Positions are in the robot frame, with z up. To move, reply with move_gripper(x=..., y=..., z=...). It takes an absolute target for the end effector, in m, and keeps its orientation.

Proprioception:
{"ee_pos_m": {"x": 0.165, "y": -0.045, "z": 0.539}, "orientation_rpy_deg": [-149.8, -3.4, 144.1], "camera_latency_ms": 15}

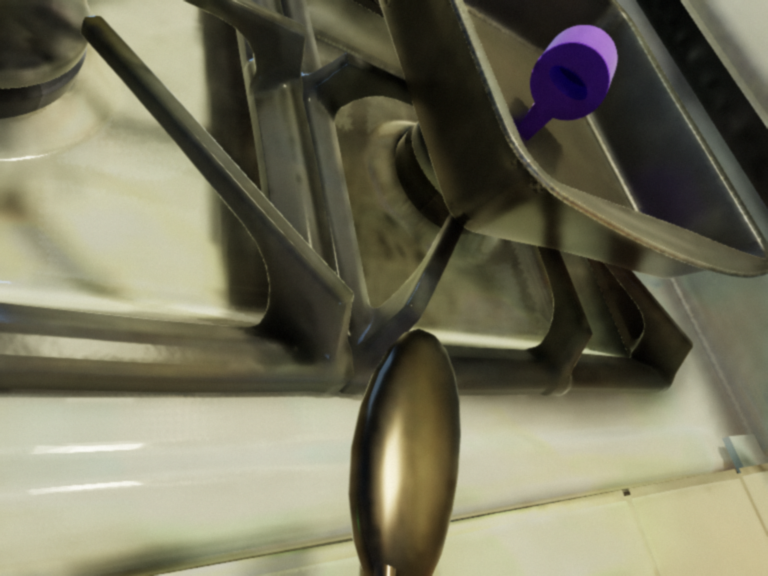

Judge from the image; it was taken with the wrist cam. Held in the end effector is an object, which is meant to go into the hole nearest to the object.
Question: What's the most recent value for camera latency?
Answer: 15 ms
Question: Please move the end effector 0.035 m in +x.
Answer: move_gripper(x=0.200, y=-0.045, z=0.539)
